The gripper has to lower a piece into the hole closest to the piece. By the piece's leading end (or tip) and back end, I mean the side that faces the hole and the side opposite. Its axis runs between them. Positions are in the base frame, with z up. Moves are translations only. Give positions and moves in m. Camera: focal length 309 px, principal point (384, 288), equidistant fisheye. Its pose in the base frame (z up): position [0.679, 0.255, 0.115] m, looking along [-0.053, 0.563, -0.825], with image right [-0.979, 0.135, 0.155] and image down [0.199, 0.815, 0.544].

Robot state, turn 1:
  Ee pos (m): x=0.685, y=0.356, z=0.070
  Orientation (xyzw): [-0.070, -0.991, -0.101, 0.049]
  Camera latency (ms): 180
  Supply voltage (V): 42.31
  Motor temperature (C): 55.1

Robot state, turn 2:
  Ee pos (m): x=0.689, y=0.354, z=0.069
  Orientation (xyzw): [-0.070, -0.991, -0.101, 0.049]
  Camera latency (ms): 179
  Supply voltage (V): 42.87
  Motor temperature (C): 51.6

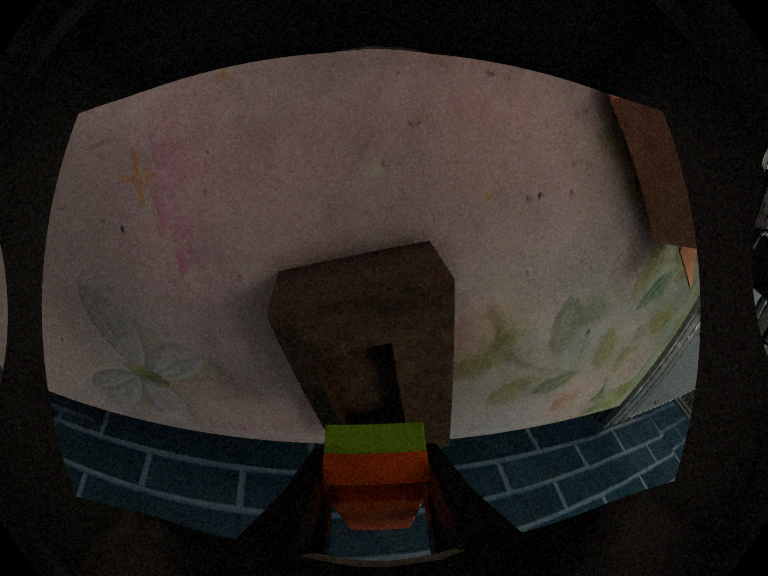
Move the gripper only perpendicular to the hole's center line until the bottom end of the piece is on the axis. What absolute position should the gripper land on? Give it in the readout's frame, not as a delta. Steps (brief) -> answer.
Now at x=0.689, y=0.354, z=0.069
Move by x=0.000, y=-0.002, z=0.000
x: 0.689 + 0.000 = 0.689
y: 0.354 - 0.002 = 0.352
z: 0.069 + 0.000 = 0.069
Final answer: x=0.689, y=0.352, z=0.069
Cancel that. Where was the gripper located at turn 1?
x=0.685, y=0.356, z=0.070
